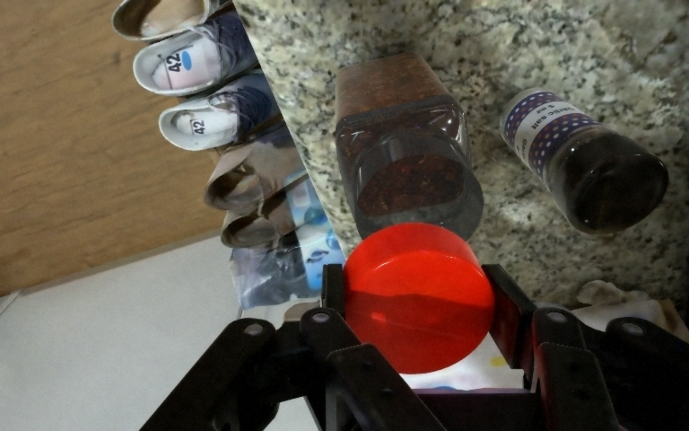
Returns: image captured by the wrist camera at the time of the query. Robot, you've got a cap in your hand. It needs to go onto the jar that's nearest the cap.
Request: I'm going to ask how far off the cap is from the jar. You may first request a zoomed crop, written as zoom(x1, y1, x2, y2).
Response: zoom(240, 60, 600, 420)
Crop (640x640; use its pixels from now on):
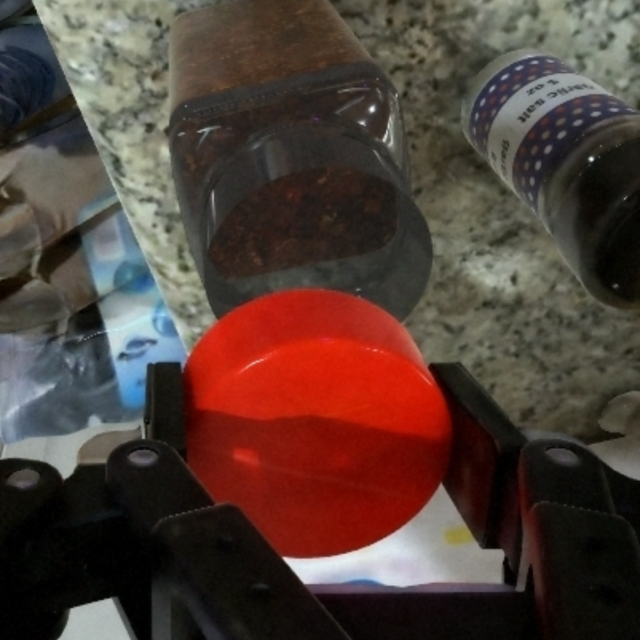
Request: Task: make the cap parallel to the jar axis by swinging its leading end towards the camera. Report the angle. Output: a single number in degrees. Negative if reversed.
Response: 6
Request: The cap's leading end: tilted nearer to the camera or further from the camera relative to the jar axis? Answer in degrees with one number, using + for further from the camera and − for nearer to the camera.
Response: 6
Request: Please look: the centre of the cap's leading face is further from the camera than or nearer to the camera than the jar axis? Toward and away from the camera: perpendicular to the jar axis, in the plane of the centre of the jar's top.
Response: Further
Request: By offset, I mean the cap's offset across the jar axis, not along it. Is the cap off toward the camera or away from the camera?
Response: away from the camera
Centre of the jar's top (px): (317, 273)
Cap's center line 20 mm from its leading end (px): (315, 455)
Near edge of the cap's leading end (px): (270, 292)
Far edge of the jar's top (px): (338, 359)
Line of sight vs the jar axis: 34 deg
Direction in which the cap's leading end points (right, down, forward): [-0.02, -0.44, 0.90]
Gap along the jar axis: 1.14 cm
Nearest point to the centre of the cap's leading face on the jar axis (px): (327, 302)
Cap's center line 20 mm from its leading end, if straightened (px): (314, 463)
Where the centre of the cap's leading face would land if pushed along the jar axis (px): (292, 365)
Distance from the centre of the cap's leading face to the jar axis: 2.61 cm
